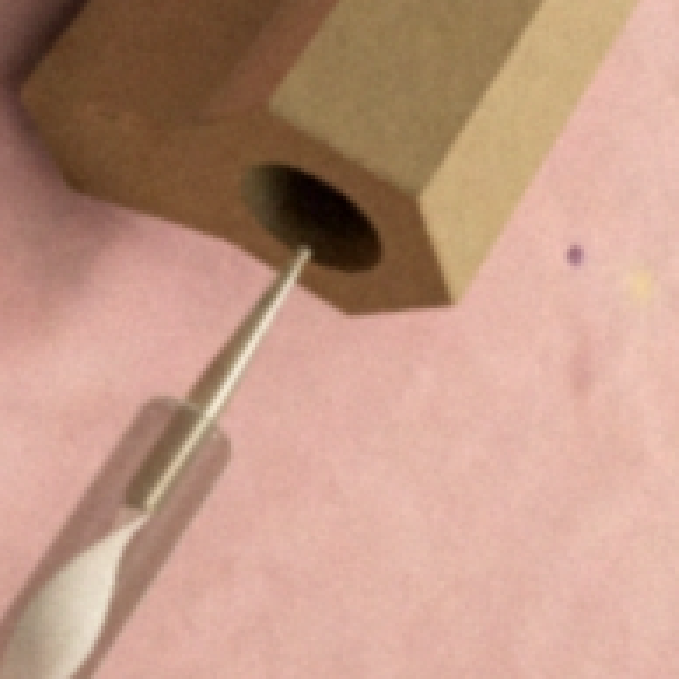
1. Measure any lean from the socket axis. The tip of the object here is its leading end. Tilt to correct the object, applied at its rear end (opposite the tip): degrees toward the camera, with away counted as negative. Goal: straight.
6°
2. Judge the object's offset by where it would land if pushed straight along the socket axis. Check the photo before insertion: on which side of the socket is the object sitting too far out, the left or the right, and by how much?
The right, 1.0 mm
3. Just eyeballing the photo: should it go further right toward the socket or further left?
It should go further left.
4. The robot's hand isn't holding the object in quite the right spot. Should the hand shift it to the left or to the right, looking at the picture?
It should shift it to the left.
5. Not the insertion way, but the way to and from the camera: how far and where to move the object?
5.0 mm farther from the camera
